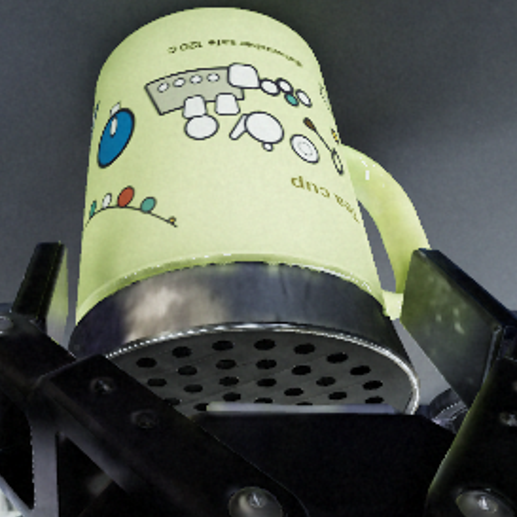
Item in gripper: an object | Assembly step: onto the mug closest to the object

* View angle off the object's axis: 62.7°
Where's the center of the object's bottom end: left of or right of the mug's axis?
Left
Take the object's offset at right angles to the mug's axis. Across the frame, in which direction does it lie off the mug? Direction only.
left
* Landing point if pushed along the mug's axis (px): (225, 329)
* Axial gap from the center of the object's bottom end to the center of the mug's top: 6 mm
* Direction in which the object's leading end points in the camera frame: [-0.01, -0.72, 0.70]
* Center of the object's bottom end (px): (227, 351)
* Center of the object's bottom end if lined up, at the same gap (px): (231, 356)
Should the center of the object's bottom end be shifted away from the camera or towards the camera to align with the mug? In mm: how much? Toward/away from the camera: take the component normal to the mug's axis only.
Away, 4 mm
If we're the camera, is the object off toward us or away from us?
toward us
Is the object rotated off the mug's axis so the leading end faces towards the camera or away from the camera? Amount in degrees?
Away, 4.5°
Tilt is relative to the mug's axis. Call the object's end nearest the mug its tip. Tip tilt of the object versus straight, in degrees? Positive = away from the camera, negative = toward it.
+4.5°
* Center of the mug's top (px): (229, 334)
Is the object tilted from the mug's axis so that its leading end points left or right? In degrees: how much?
Left, 1.0°
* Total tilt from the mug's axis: 4.6°
